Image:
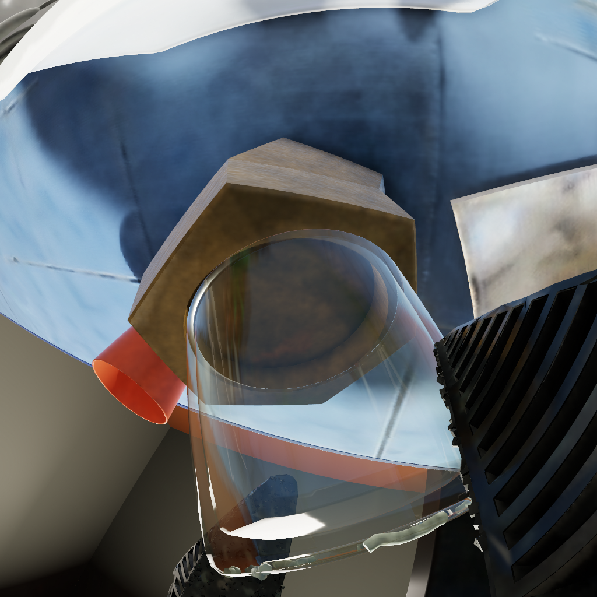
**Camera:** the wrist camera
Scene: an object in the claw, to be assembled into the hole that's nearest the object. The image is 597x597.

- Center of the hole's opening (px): (290,332)
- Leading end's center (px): (301,329)
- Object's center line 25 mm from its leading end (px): (320,392)
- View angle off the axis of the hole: 46°
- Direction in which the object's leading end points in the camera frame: [-0.21, -0.64, 0.74]
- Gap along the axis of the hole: 8.6 mm
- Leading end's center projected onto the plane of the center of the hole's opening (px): (296,312)
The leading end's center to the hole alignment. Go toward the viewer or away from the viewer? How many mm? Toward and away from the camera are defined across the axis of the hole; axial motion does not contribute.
Away, 9.2 mm
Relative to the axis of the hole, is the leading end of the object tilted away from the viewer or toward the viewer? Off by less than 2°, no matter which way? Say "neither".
neither
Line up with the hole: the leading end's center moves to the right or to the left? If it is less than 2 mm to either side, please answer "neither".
Left
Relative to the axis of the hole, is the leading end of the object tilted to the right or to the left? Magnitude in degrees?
Left, 1°
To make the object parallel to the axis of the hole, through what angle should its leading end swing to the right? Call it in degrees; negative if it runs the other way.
1
